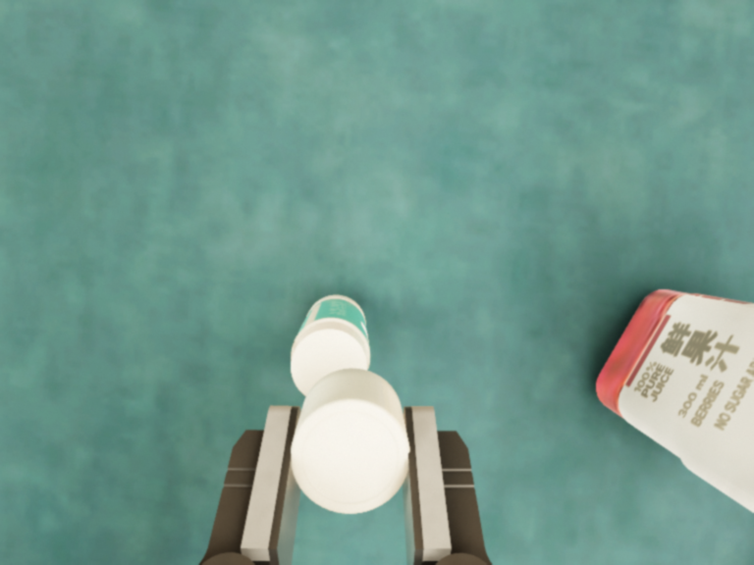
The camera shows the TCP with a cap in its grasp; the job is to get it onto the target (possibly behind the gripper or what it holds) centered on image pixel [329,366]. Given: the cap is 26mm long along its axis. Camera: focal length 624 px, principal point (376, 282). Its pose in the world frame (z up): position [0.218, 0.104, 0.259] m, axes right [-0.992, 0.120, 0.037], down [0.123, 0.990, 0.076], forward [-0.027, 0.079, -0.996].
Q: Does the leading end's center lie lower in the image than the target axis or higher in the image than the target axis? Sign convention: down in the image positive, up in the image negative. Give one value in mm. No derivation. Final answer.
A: +7.8

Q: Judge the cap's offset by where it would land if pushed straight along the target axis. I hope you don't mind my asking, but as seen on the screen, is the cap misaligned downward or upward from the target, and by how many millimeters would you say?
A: Downward, 7.8 mm

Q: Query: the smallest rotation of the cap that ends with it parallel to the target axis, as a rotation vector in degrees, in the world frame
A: [2, -1, 0]

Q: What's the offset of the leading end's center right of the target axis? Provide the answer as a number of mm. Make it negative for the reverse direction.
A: +6.6

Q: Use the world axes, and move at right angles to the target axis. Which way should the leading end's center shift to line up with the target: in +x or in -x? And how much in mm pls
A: +x, 5.6 mm

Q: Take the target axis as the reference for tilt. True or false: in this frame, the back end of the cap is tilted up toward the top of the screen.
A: False

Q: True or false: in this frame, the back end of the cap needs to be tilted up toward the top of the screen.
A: True

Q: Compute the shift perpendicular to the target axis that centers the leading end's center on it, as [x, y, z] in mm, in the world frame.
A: [5.6, -8.5, 0.0]

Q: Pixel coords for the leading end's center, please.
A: (352, 417)

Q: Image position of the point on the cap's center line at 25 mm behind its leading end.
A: (350, 456)

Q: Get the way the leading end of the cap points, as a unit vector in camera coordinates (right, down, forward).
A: [-0.03, -0.12, 0.99]

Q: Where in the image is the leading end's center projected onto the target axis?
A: (325, 386)

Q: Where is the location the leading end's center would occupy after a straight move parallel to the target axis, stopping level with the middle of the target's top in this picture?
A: (352, 393)

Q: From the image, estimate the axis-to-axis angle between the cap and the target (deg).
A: 2.4°
